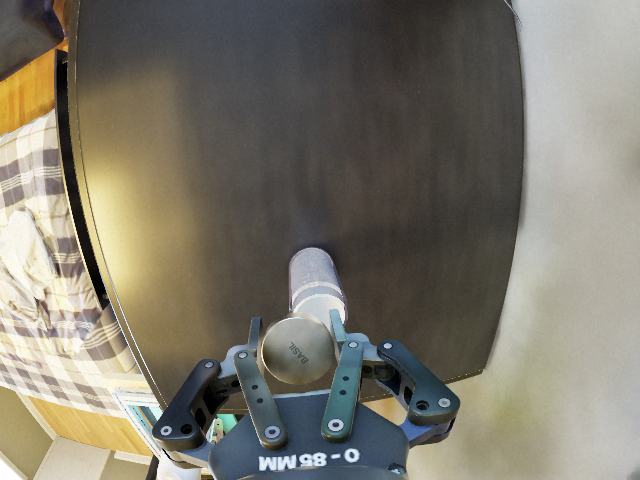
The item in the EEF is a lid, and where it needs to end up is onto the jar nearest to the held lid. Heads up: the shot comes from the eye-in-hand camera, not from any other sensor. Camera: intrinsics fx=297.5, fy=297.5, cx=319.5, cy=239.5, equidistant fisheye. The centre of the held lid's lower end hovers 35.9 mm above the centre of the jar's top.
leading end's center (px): (297, 345)
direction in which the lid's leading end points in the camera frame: [-0.07, 0.01, 1.00]
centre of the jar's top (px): (318, 308)
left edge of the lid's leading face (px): (263, 348)
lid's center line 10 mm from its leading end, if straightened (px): (298, 355)
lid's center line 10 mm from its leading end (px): (297, 350)
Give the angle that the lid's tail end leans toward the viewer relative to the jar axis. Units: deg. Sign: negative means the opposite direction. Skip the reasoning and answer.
+20
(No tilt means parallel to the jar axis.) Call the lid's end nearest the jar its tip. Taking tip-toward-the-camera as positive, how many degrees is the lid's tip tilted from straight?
-20 degrees
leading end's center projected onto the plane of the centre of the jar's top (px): (295, 314)
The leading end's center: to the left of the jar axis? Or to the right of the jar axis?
left
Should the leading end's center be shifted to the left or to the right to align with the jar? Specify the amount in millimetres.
17.3 mm right
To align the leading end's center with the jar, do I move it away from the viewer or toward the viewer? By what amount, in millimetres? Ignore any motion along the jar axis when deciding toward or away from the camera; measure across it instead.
3.1 mm toward
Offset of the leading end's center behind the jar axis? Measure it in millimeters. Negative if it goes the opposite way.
+3.1
